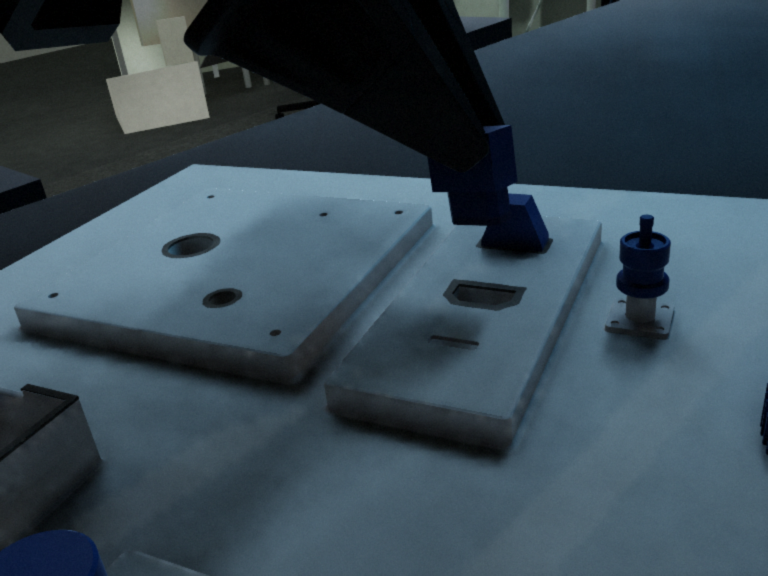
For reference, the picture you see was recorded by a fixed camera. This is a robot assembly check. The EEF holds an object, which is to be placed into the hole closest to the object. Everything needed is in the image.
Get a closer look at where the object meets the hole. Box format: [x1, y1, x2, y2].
[390, 160, 580, 350]
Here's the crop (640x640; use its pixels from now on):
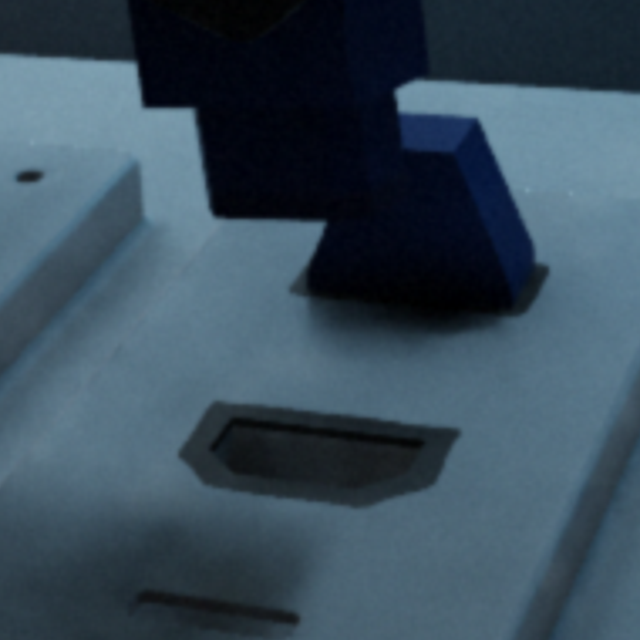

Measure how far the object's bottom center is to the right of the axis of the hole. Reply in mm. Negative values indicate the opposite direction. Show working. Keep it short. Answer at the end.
Bottom at (301, 207), hole at (311, 454)
Gap along the axis ≈ 24.1 mm
Pushed straight in, it lands at (312, 453)
Its miss has a component of 0.8 px to the right
Scale that way ≈ 11.23 px/mm
Offset = 0.8 / 11.23 = 0.1 mm
So: 0.1

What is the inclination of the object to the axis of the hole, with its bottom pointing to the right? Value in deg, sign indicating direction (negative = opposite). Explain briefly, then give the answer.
Bottom at (301, 207)
10 mm back along its center line: (287, 92)
If it were straight, that would be at (296, 97)
The difference has a component of 9.3 px to the left
At about 12.05 px/mm, that's 9.3 / 12.05 = 0.8 mm
Its back end leans asin(0.8 / 10) = 5° that way, so its bottom points to the right
So: 5

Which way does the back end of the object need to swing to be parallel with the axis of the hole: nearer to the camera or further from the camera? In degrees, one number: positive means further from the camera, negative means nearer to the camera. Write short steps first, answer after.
If it were straight, the object would be seen about 66° from end-on
It's seen about 76° from end-on
Its back end leans 76 - 66 = 10° further from the camera, so its bottom points nearer to the camera
So: -10
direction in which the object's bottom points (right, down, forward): [0.16, 0.94, 0.30]
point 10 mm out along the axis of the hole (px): (307, 355)
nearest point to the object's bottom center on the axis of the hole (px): (300, 208)
